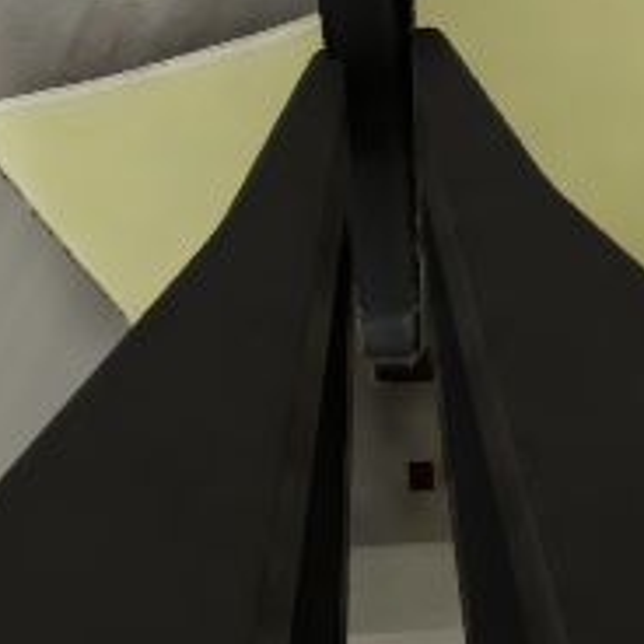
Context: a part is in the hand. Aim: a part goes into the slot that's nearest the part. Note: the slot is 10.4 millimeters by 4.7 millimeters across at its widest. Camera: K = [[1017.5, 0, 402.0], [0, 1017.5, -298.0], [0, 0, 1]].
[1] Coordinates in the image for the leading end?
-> (393, 362)
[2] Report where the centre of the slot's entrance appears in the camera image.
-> (412, 364)
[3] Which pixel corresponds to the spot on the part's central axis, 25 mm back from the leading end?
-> (387, 266)
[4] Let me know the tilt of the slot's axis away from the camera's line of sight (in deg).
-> 30.7
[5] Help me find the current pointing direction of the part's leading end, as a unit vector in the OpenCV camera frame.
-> [0.02, 0.83, 0.55]
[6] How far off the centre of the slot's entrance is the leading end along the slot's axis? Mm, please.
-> 1.8 mm
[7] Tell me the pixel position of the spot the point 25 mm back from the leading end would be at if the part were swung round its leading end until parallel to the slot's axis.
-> (400, 242)
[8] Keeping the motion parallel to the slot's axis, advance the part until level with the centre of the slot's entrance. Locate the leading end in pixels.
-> (392, 370)
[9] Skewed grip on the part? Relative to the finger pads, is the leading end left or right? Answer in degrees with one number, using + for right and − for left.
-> 0.3
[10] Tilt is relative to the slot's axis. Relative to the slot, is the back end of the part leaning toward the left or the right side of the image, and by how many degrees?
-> Toward the left side, 3.2 degrees
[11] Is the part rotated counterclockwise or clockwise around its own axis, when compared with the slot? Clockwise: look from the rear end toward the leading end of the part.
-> Clockwise
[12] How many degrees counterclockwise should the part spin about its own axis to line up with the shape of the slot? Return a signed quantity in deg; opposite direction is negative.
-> 8.3
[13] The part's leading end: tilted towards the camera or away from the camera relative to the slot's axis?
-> Away
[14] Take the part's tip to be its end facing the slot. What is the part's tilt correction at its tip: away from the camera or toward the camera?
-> The tip needs 7.4° toward the camera.
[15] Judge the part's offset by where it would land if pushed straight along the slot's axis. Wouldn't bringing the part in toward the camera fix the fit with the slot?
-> No
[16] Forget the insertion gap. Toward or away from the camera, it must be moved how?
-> Away from the camera
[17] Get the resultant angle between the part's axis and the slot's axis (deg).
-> 8.0
